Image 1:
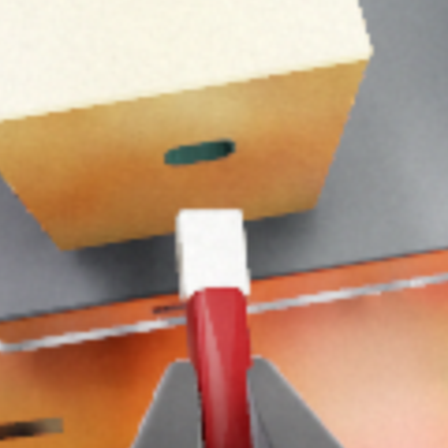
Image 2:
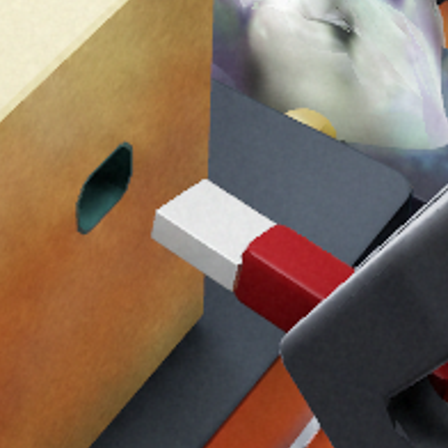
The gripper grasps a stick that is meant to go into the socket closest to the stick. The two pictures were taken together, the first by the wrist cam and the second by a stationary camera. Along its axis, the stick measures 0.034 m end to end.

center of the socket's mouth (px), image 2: (105, 188)
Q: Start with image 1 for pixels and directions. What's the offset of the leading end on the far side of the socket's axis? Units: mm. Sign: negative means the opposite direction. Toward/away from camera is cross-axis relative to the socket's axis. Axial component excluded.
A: -4
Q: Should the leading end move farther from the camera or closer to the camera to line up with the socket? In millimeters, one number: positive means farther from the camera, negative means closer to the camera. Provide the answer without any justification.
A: 4
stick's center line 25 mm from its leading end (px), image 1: (225, 424)
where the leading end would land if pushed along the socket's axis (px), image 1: (195, 144)
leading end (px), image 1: (207, 213)
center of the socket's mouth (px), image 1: (200, 153)
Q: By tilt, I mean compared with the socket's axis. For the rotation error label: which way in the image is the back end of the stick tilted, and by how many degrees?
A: Left, 6°
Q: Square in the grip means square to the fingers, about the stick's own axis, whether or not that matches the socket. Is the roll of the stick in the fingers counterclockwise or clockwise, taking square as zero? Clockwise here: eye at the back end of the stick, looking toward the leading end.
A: clockwise
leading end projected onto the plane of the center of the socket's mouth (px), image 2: (101, 166)
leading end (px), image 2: (177, 207)
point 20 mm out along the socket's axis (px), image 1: (227, 301)
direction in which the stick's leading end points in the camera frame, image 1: [-0.05, -0.92, 0.39]
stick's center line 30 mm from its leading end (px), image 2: (425, 370)
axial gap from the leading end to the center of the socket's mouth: 9 mm
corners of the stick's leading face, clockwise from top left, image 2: (154, 209), (205, 177), (198, 204), (149, 238)
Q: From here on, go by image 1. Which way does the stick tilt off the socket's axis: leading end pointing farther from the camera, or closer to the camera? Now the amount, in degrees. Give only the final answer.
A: 0 degrees
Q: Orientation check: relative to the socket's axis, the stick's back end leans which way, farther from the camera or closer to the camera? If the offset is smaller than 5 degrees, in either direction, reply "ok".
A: ok
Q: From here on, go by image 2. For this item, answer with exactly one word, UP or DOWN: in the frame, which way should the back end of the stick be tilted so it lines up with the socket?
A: UP
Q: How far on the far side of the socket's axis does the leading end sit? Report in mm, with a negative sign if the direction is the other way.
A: -3
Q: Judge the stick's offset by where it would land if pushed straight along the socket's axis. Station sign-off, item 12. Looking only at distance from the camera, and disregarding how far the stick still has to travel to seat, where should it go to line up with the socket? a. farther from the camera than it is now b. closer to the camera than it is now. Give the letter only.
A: a
